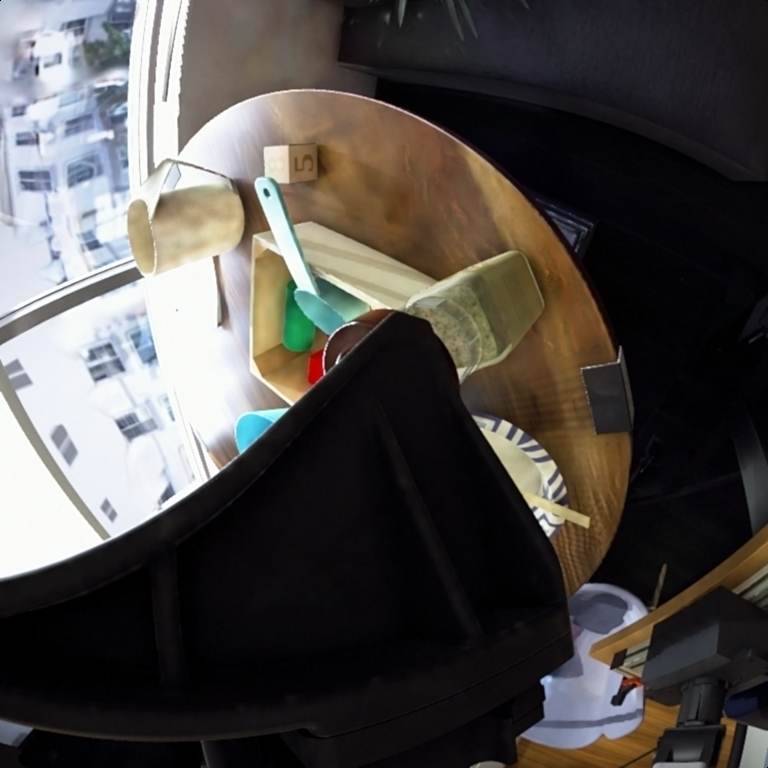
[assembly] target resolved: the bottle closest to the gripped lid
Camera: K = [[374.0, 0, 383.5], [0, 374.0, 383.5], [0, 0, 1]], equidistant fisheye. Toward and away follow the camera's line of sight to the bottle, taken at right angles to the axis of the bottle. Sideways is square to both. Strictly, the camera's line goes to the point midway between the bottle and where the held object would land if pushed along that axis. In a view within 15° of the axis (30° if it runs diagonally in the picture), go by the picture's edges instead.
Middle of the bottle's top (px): [428, 348]
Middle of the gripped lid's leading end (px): [397, 374]
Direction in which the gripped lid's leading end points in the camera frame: [0.58, -0.45, 0.68]
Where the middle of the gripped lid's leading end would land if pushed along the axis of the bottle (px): [444, 337]

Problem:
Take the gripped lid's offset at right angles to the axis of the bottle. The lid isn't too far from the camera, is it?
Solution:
No, it isn't.

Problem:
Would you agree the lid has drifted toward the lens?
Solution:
Yes
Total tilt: 1°
